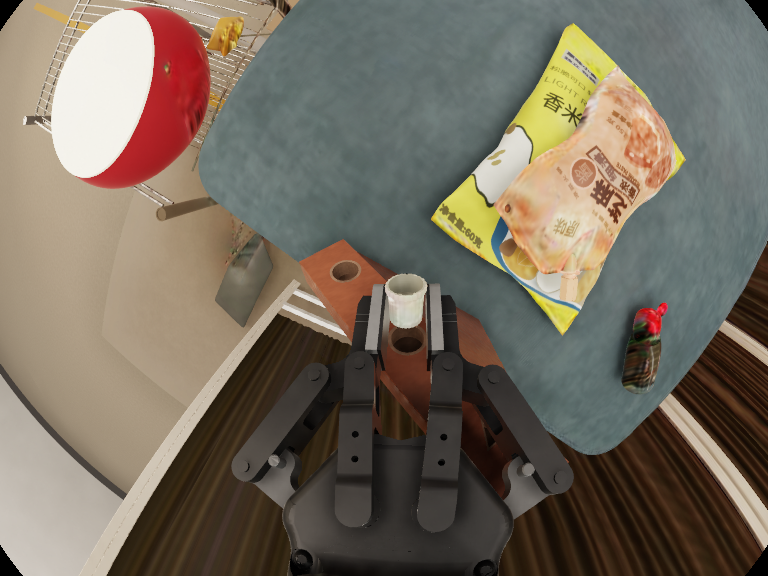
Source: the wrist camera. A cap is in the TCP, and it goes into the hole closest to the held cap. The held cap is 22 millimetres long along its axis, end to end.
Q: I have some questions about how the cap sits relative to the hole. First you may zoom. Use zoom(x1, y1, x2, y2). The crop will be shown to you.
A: zoom(360, 280, 470, 390)
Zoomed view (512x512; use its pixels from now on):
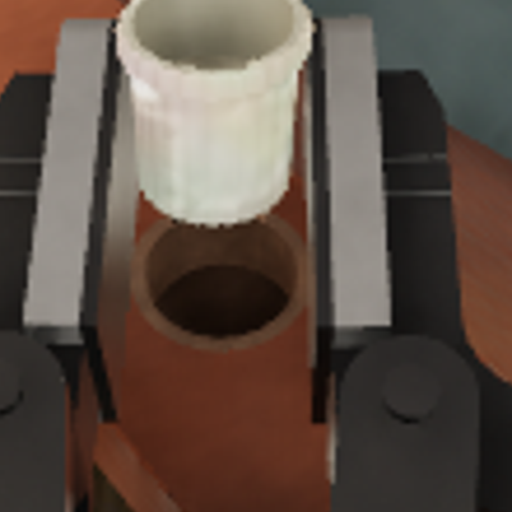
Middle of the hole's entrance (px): (220, 272)
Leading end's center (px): (214, 184)
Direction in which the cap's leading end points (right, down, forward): [0.07, 0.82, 0.57]
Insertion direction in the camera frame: [0.09, 0.66, 0.74]
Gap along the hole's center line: 17.5 mm
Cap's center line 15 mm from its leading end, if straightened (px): (208, 98)
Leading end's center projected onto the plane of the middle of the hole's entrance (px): (219, 270)
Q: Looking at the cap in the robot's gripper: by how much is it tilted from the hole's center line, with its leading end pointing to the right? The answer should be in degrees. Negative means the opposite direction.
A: -1
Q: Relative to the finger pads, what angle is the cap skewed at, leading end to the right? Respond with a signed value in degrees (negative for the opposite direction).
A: 0
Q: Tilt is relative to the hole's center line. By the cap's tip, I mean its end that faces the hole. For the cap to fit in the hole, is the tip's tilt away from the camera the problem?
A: No
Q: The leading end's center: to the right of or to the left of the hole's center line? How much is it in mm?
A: 0.1 mm left
